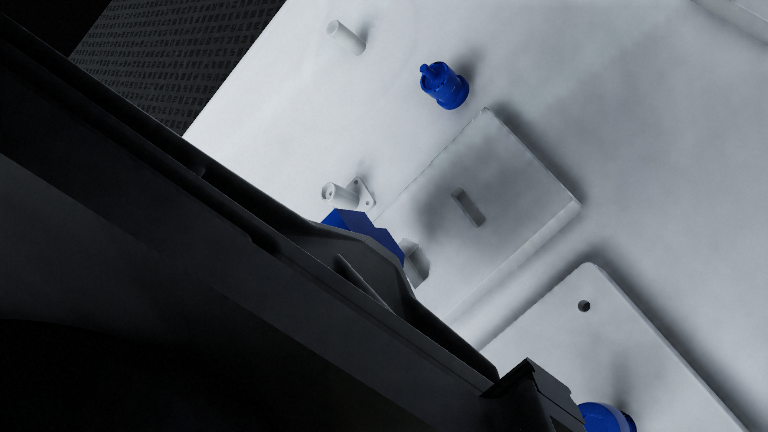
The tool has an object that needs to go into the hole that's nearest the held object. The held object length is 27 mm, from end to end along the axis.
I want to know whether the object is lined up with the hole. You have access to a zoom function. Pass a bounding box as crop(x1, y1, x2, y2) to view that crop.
crop(330, 200, 450, 320)
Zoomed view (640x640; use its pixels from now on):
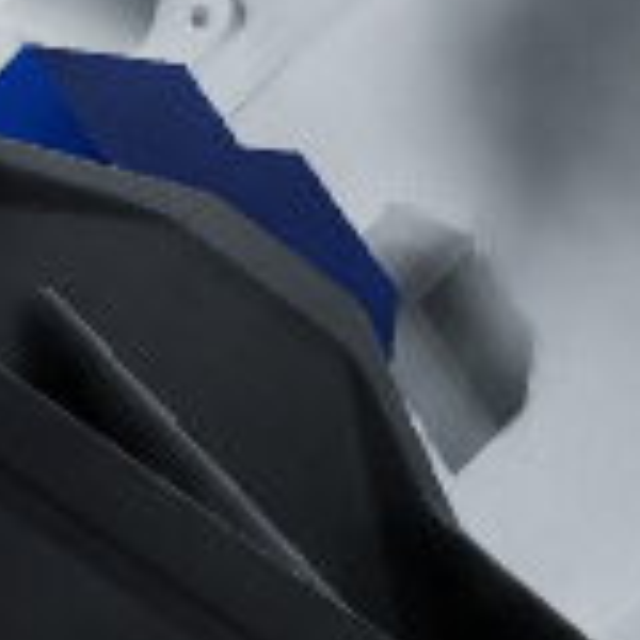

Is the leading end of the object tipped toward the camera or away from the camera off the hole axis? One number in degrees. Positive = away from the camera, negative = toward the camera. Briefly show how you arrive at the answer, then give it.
Leading end at (303, 264)
10 mm back along its center line: (217, 262)
If it were straight, that would be at (200, 225)
The difference has a component of 24.7 px toward the camera
At about 12.48 px/mm, that's 24.7 / 12.48 = 2.0 mm
Its tail end leans asin(2.0 / 10) = 12° that way, so its leading end points away from the camera
Answer: 12

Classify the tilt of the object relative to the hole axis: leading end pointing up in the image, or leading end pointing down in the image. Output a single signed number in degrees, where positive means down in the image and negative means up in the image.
-9
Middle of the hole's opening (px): (439, 318)
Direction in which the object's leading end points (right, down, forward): [0.51, 0.06, 0.86]
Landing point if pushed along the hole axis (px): (439, 315)
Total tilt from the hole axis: 15°
